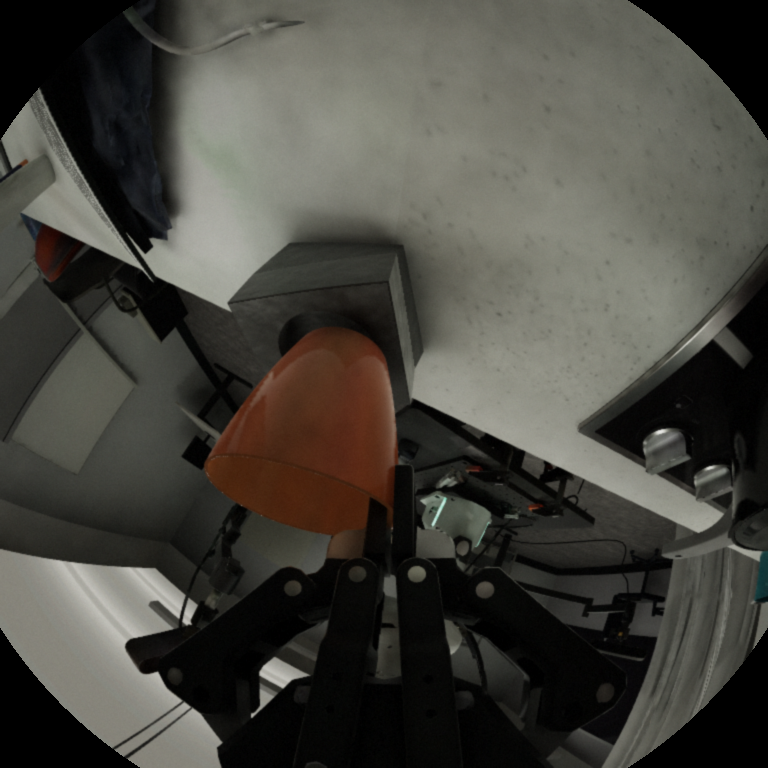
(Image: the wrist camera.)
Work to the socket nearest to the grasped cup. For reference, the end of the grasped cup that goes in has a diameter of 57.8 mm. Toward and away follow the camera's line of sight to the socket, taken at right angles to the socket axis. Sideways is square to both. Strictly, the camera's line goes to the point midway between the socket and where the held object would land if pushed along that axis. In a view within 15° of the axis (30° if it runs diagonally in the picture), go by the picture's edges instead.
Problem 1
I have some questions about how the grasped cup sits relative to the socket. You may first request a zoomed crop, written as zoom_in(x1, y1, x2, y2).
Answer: zoom_in(180, 270, 460, 550)
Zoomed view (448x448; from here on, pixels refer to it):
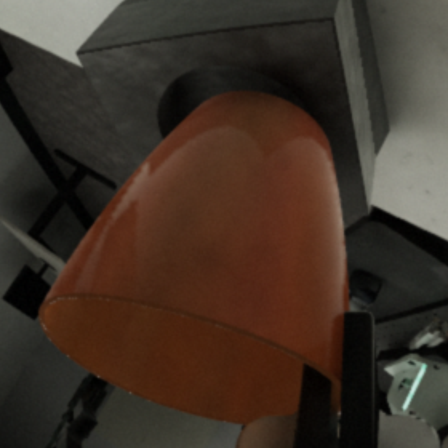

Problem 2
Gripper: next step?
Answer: Move the grasped cup 8.3 mm left and 5.5 mm farther from the camera. Then slide it straight in.

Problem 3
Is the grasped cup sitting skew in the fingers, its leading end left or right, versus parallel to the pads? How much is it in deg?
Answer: right, 6°

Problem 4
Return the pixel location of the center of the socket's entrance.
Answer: x=236, y=136

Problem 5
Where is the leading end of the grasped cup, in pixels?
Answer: x=258, y=148

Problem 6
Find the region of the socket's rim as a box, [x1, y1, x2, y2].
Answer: [157, 66, 320, 193]

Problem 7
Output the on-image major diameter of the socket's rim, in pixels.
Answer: 169 px

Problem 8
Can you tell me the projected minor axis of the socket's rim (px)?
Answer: 120 px

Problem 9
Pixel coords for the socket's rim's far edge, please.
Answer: x=219, y=186

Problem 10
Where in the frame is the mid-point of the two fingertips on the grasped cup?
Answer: x=343, y=336

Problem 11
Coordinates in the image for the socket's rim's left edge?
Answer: x=157, y=107

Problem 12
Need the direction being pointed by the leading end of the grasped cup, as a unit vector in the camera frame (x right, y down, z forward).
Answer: [0.14, -0.73, 0.67]

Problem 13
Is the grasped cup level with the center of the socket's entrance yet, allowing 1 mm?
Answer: no

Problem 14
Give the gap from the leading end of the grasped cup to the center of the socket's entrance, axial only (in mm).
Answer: 6.9 mm

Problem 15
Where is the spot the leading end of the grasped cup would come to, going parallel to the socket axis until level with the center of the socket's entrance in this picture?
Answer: x=263, y=134

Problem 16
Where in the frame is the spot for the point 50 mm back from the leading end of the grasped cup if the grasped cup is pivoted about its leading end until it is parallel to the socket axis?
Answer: x=215, y=276

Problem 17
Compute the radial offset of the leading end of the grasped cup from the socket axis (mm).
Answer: 10.0 mm
